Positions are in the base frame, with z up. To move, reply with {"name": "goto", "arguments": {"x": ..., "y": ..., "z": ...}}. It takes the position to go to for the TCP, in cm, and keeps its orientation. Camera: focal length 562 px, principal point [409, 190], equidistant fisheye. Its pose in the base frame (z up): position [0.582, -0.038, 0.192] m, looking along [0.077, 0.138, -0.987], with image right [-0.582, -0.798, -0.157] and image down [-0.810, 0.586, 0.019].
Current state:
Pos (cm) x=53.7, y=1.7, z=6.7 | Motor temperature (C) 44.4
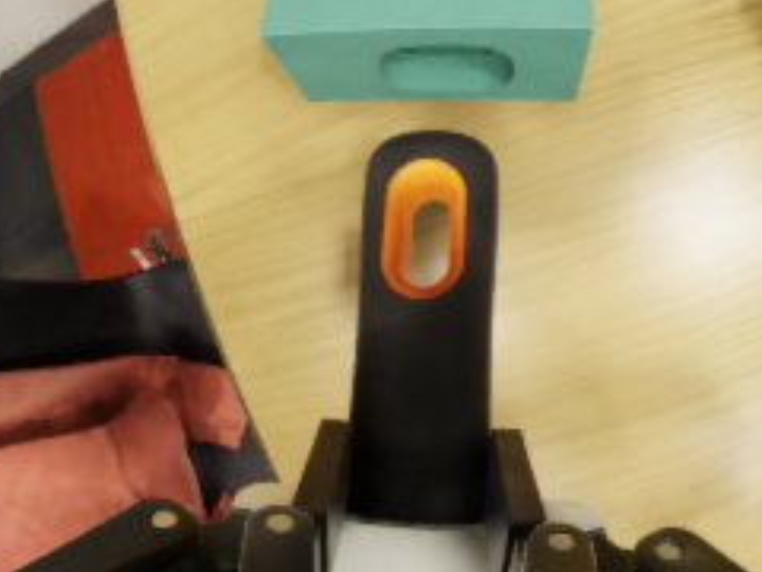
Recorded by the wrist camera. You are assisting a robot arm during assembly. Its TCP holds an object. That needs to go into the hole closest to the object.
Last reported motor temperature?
44.4 C
